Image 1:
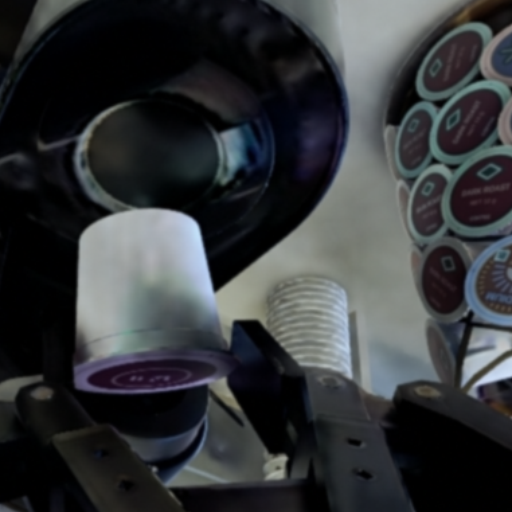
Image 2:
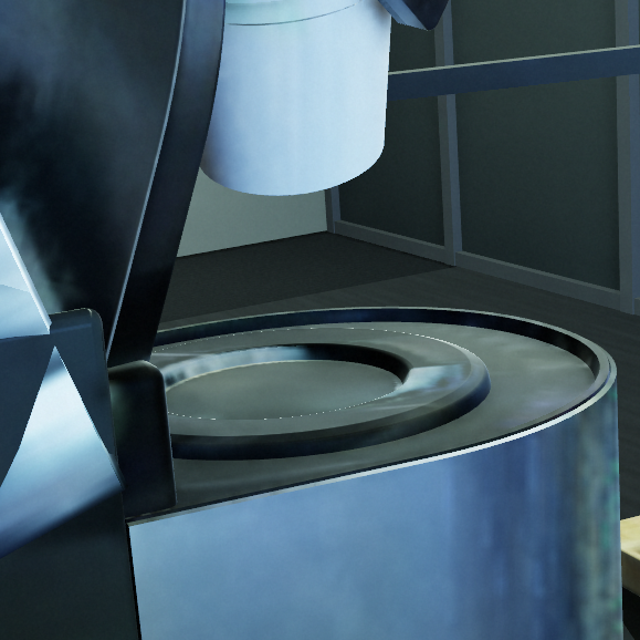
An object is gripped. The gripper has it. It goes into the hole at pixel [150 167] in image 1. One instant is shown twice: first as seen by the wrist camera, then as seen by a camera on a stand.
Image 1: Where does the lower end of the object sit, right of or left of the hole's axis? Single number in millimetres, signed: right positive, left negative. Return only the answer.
0.1
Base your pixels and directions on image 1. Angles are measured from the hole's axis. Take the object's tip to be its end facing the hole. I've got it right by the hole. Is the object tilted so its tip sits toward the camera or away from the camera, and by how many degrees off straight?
Tip toward the camera, 16.1°
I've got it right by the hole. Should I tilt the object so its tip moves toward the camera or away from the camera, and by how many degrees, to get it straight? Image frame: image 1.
Tip away from the camera, 16.1°
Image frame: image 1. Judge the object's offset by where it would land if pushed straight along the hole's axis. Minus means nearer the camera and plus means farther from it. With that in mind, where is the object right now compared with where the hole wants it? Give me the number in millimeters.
-9.9 mm
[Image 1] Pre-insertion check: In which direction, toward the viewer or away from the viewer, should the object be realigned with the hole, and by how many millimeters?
Away from the viewer, 9.9 mm
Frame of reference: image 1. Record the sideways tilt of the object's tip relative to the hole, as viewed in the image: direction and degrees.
Left, 13.8°
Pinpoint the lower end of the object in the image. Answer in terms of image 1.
(138, 236)
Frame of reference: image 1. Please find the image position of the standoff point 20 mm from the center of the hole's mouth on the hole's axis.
(143, 205)
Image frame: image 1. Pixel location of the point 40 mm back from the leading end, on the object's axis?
(150, 361)
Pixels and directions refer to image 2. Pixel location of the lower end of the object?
(290, 151)
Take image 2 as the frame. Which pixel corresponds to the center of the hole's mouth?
(274, 377)
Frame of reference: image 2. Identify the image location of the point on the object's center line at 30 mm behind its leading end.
(279, 9)
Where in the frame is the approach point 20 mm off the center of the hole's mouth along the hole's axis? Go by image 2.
(266, 280)
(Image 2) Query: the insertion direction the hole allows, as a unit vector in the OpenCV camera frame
[0.11, 0.95, 0.29]
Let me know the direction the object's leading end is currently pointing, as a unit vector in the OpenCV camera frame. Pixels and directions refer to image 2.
[0.14, 0.78, 0.61]
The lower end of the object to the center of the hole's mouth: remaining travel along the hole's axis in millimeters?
44.1 mm
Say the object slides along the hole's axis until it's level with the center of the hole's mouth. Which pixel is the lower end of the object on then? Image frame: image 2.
(306, 365)
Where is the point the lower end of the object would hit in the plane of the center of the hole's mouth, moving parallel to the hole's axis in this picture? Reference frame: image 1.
(154, 144)
